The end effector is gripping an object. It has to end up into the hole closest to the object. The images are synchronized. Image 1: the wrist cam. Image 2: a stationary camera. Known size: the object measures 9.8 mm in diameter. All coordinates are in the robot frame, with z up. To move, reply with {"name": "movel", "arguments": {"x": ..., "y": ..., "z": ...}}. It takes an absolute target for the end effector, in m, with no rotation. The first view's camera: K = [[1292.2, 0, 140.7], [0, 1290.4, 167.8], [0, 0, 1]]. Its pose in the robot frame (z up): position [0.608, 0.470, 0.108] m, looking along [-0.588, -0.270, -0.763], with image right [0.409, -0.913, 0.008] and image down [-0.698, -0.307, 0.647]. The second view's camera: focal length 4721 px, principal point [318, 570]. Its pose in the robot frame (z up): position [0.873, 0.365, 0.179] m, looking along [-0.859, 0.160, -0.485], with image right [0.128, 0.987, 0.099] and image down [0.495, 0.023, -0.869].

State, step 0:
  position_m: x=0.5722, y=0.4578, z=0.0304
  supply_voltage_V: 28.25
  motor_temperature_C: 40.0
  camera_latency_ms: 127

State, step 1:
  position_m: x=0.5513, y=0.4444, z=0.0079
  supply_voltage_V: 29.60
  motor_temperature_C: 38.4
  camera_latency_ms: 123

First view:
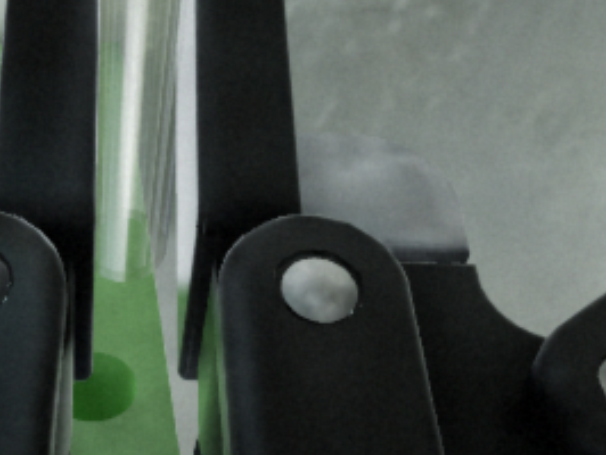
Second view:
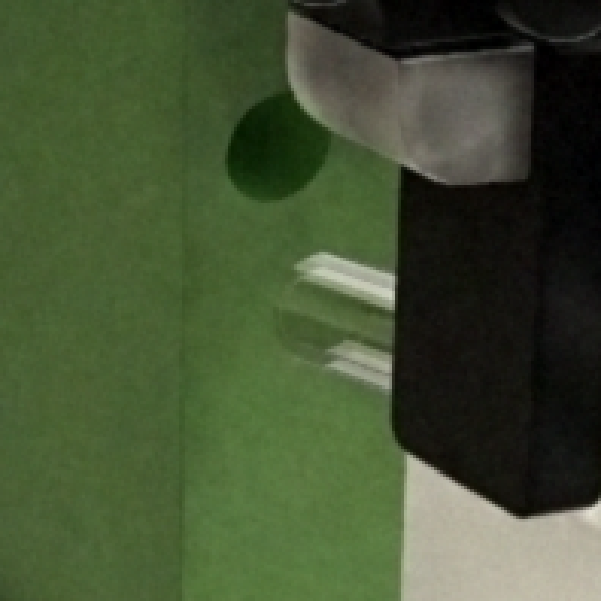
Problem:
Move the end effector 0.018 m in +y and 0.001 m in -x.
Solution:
{"name": "movel", "arguments": {"x": 0.5503, "y": 0.4624, "z": 0.0079}}
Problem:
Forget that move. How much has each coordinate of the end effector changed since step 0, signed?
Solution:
x=-0.0209, y=-0.0134, z=-0.0225
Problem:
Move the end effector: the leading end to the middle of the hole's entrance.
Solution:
{"name": "movel", "arguments": {"x": 0.5360, "y": 0.4416, "z": 0.0159}}
